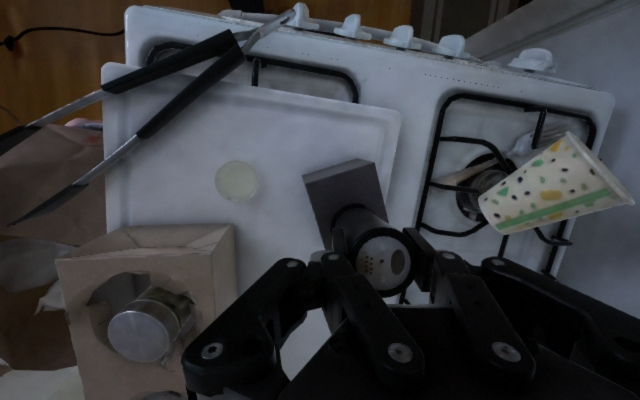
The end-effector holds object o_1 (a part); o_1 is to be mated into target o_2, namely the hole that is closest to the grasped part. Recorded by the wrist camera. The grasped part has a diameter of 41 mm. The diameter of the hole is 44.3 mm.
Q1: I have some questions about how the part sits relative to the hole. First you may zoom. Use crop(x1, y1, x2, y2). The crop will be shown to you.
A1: crop(240, 190, 430, 380)
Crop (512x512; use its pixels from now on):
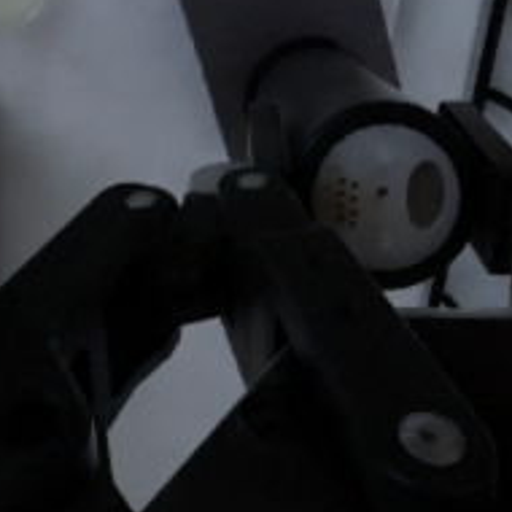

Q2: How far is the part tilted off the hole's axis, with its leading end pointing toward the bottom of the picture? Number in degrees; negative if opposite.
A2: 9

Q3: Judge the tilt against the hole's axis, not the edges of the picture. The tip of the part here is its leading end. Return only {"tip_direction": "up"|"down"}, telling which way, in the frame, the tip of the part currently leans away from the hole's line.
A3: {"tip_direction": "down"}
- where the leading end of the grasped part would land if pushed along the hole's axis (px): (312,106)
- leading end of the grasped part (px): (316,110)

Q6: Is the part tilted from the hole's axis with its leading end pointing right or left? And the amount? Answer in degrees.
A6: right, 7 degrees

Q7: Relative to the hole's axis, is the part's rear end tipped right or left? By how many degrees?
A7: left, 7 degrees

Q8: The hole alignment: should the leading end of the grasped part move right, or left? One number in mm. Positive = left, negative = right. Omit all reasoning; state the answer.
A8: 1
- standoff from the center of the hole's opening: 5 mm
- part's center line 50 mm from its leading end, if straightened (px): (367,177)
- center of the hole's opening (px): (309,101)
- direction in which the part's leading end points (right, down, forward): [0.01, -0.07, 1.00]
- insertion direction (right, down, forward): [-0.12, -0.22, 0.97]
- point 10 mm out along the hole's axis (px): (317,111)
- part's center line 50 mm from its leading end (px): (343,148)

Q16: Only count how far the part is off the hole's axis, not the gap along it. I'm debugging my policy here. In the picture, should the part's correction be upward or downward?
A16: Upward

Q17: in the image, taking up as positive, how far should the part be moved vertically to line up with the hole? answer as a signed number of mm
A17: +2 mm
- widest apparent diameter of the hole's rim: 134 px
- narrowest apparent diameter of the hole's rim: 123 px
